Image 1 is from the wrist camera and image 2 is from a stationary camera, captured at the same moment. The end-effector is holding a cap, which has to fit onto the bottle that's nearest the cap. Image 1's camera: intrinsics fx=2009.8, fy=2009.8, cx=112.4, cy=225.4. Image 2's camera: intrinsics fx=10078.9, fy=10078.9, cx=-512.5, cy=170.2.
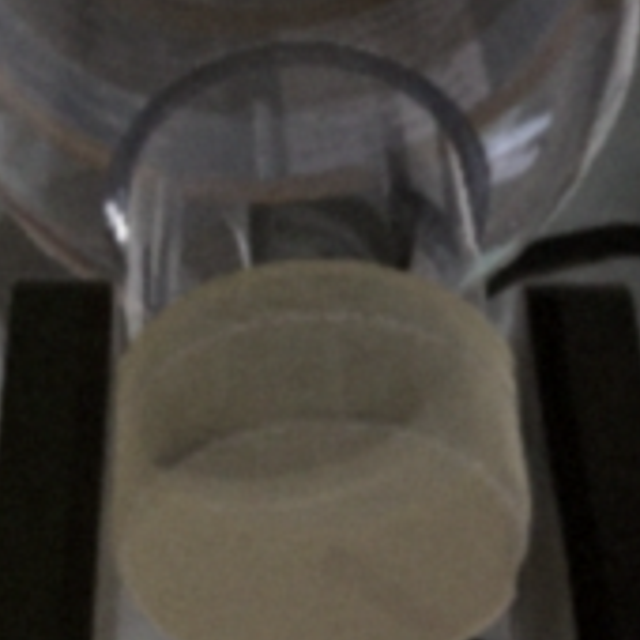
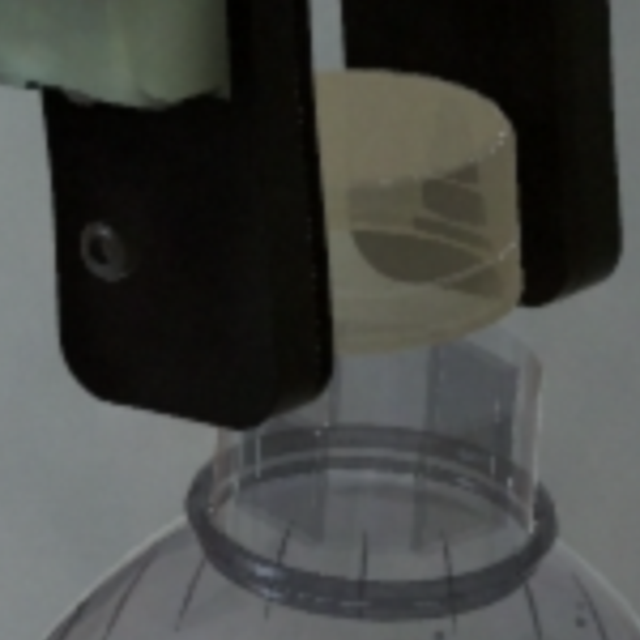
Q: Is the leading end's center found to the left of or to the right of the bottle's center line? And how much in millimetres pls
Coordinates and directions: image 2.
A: 3 mm left
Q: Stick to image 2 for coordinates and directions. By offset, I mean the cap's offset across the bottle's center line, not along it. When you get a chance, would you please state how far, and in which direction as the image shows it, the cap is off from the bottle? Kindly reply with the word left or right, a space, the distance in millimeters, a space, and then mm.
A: left 3 mm
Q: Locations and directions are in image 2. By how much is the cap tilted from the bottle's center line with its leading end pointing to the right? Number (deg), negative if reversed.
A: 4
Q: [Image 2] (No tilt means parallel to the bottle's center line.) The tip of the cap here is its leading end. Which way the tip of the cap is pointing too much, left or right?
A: It points too much to the right.
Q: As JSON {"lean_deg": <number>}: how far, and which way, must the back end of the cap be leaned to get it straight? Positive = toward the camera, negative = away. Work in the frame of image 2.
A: {"lean_deg": 4}
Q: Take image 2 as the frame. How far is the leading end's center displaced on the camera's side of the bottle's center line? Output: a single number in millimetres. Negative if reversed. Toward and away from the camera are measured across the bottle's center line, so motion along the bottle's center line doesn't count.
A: -2
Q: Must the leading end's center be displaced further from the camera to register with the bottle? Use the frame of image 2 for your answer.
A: no
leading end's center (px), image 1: (314, 409)
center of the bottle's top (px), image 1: (303, 302)
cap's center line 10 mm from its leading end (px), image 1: (320, 523)
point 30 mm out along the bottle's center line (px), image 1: (330, 625)
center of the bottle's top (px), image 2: (380, 381)
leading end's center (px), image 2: (340, 288)
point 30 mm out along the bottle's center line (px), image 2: (403, 22)
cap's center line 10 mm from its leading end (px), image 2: (339, 165)
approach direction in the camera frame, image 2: [-0.02, 0.91, 0.42]
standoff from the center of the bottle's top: 7 mm
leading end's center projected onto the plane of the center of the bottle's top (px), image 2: (335, 365)
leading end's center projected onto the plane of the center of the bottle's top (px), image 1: (309, 348)
